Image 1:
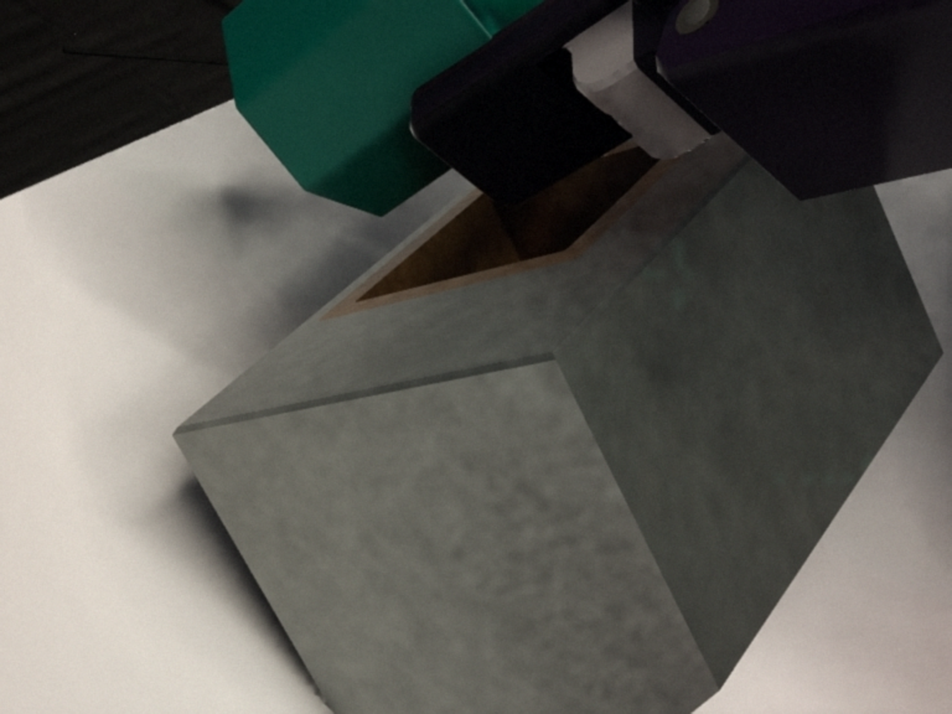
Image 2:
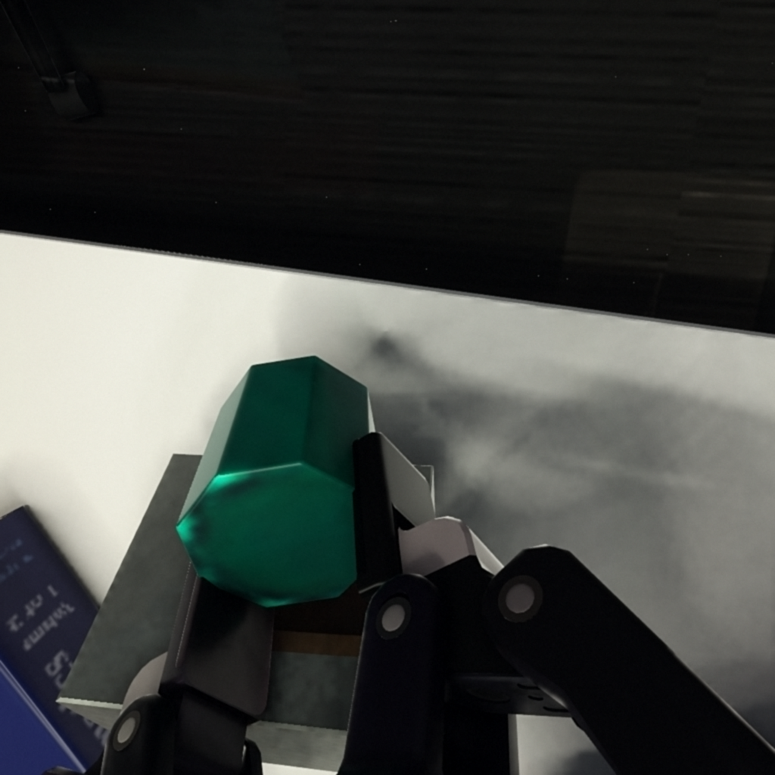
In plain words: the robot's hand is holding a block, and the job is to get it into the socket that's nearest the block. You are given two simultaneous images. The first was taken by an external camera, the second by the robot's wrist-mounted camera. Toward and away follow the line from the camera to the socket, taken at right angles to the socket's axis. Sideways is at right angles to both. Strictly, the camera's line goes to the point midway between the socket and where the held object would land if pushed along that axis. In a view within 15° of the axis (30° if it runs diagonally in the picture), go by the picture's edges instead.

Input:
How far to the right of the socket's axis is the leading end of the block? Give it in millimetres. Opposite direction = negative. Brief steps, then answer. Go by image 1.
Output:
Leading end at [491, 133], socket at [521, 217]
Gap along the axis ≈ 13.8 mm
Pushed straight in, it lands at [531, 215]
Its miss has a component of 10.1 px to the right
Scale that way ≈ 6.67 px/mm
Offset = 10.1 / 6.67 = 1.5 mm
Final answer: 1.5
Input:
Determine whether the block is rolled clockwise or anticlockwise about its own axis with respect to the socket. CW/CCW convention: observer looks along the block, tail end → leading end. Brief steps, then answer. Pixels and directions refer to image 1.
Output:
Across its leading end, its midline runs from [399, 197] to [591, 62]
Matched to the socket, that would run from [410, 186] to [582, 73]
So it's rolled about 11° anticlockwise
Final answer: anticlockwise
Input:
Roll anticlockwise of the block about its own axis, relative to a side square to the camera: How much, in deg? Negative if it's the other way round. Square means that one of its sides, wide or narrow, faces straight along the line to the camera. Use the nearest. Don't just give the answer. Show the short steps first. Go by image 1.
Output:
Across its leading end, its midline runs from [399, 197] to [591, 62]
Square to the camera, that would run from [385, 217] to [598, 47]
So it's rolled about 31° clockwise
Final answer: -31
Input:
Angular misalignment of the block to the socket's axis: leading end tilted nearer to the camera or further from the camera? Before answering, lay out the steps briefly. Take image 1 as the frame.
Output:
If it were straight, the block would be seen about 80° from end-on
It's seen about 84° from end-on
Its tail end leans 84 - 80 = 4° further from the camera, so its leading end points nearer to the camera
Final answer: nearer
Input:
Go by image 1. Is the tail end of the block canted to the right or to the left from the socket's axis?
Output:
left
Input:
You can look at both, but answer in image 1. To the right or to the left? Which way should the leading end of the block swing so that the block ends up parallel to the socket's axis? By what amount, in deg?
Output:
12° left
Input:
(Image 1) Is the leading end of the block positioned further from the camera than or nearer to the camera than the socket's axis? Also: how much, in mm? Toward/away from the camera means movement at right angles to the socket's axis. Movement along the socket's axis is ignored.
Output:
1.3 mm nearer
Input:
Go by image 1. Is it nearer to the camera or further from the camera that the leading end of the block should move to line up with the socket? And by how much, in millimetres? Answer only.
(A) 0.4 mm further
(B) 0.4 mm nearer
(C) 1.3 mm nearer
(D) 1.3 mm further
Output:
D
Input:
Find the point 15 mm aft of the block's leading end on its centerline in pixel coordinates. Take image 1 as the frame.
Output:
[427, 52]
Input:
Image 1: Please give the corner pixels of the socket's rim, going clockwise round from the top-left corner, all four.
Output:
[351, 304], [486, 190], [692, 130], [565, 250]
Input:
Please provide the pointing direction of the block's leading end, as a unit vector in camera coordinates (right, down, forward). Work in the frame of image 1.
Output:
[0.62, 0.76, 0.20]
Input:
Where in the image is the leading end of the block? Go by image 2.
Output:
[309, 532]
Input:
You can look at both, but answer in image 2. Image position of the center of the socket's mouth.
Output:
[320, 551]
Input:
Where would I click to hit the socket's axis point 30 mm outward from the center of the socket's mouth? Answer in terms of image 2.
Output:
[297, 487]
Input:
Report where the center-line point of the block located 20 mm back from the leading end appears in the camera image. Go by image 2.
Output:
[290, 471]
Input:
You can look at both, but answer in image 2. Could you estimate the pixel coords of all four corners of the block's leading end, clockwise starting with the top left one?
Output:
[281, 480], [347, 471], [345, 598], [259, 609]
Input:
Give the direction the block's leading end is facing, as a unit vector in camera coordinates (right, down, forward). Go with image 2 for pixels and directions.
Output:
[0.13, 0.83, 0.55]
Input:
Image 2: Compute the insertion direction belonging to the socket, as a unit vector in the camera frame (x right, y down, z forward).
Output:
[0.08, 0.69, 0.72]
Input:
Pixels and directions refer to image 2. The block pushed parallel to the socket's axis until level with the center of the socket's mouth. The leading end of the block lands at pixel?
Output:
[318, 558]
